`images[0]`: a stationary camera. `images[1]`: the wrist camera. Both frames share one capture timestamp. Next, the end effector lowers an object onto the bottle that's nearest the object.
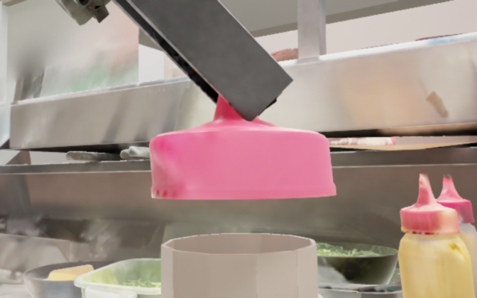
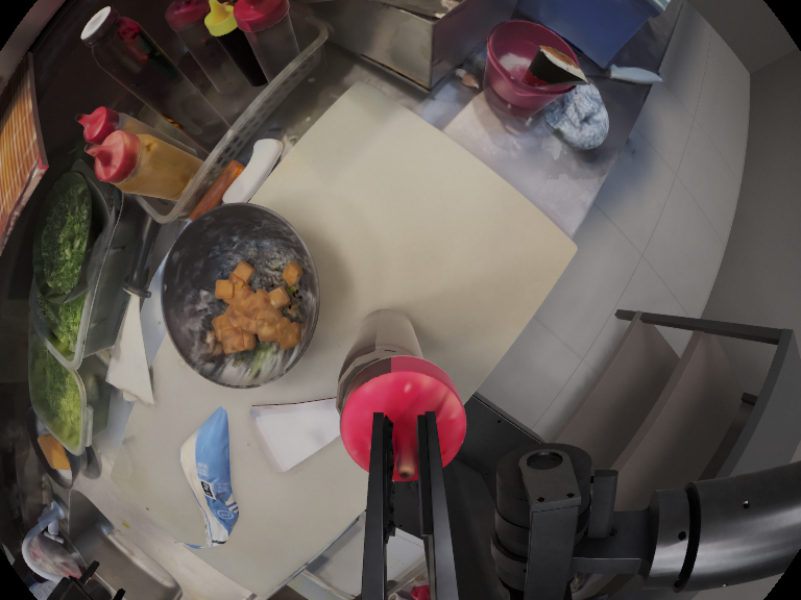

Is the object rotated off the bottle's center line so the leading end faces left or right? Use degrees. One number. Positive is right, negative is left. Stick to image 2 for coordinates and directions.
0

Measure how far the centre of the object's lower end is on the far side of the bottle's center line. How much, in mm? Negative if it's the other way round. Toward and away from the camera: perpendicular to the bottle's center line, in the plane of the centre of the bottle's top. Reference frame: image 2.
-1.0

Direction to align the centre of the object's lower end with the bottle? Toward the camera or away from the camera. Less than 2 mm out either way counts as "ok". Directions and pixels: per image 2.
ok
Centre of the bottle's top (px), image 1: (239, 242)
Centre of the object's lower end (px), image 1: (243, 195)
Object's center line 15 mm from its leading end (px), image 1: (242, 151)
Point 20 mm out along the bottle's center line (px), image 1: (238, 185)
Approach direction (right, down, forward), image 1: [0.01, 1.00, -0.06]
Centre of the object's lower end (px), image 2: (402, 412)
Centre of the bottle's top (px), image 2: (383, 402)
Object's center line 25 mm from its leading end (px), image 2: (403, 433)
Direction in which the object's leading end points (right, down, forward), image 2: [-0.02, -0.05, 1.00]
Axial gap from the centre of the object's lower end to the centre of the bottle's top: 16.8 mm
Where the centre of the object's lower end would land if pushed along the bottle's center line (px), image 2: (401, 401)
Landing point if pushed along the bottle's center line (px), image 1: (244, 246)

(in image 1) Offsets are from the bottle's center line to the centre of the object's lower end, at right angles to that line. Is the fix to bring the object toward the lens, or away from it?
Away from the lens, 9.8 mm.

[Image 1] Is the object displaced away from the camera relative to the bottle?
No
